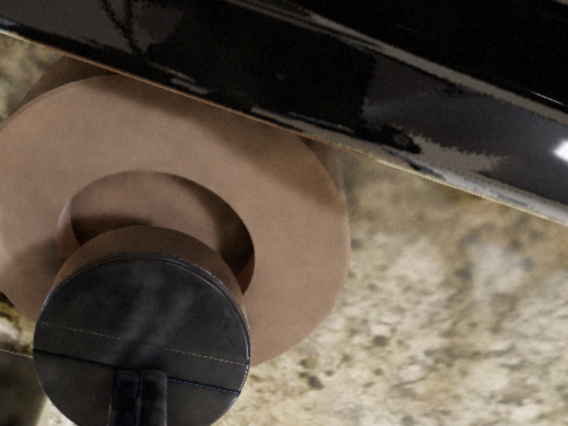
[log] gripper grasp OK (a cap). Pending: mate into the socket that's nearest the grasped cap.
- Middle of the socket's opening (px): (154, 256)
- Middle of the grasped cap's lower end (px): (146, 315)
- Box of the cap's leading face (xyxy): [49, 224, 244, 396]
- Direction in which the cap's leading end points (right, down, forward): [0.01, -0.37, 0.93]
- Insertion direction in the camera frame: [0.14, -0.61, 0.78]
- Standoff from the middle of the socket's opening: 9 mm
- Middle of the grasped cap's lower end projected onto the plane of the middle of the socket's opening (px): (152, 294)
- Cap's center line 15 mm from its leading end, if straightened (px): (135, 356)
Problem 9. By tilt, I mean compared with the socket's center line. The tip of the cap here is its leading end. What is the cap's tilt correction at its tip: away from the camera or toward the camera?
The tip needs 18° toward the camera.
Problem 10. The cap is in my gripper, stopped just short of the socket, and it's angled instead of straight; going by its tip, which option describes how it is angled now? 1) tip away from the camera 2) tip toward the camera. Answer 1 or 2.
1
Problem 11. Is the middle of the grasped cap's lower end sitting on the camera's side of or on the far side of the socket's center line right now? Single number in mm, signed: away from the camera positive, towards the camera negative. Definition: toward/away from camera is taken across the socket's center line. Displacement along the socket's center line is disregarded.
15
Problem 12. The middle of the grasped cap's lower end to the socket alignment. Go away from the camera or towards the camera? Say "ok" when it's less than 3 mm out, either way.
Towards
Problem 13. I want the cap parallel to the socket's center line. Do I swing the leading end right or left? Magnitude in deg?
4 degrees right
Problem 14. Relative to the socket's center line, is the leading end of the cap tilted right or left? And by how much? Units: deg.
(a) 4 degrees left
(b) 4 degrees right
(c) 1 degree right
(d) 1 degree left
a
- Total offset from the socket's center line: 15 mm
